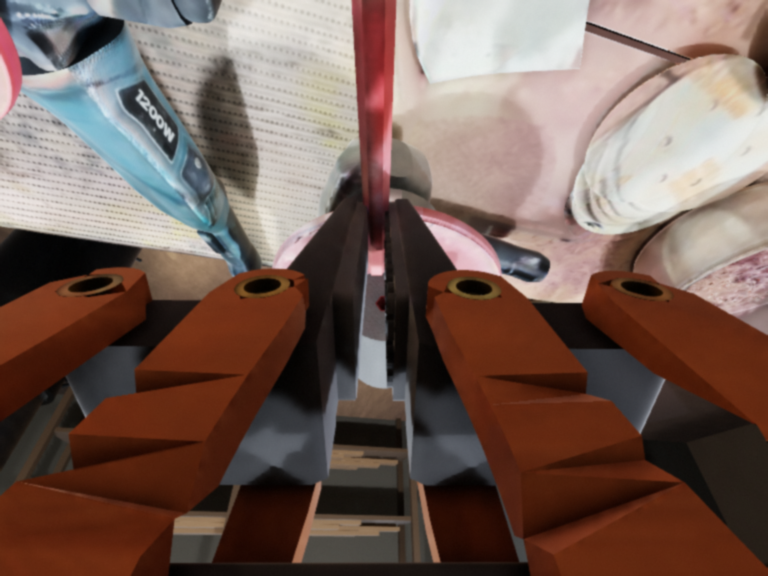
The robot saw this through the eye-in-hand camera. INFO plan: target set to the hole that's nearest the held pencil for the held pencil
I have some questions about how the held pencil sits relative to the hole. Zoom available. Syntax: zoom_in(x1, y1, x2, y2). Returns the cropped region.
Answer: zoom_in(290, 180, 480, 370)
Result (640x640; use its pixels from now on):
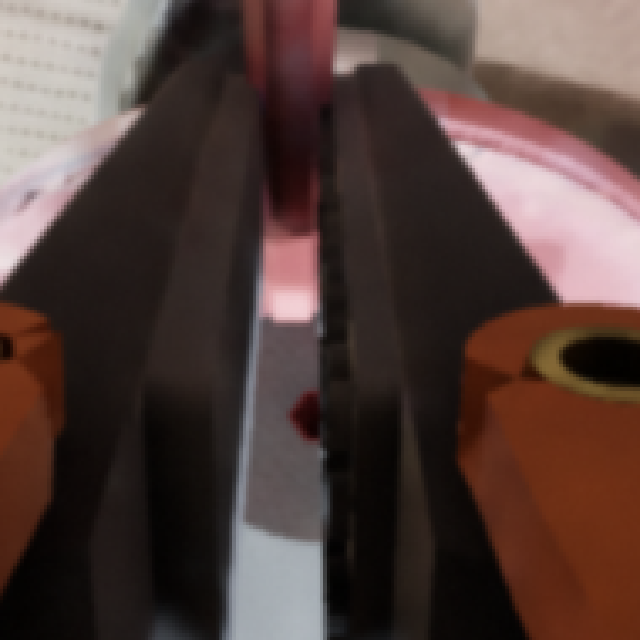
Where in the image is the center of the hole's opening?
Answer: (323, 416)
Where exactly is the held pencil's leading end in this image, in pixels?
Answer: (292, 295)
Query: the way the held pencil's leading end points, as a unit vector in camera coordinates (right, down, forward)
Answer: [-0.01, 0.48, 0.88]
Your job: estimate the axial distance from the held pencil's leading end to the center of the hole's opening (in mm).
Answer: 33.4
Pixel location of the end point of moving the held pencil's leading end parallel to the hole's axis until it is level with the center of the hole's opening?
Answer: (291, 460)
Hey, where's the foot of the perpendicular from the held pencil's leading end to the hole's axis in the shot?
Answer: (330, 248)
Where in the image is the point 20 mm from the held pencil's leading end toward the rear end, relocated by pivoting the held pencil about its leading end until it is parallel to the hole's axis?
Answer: (292, 161)
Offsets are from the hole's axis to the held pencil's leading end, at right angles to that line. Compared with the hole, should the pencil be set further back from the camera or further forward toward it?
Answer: Further back
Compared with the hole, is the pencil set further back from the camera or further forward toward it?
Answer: Further forward
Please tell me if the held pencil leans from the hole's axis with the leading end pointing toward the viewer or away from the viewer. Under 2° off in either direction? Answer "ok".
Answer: Away
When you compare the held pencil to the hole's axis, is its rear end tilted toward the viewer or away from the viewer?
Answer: Toward
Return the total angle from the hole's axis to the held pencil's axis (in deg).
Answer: 9
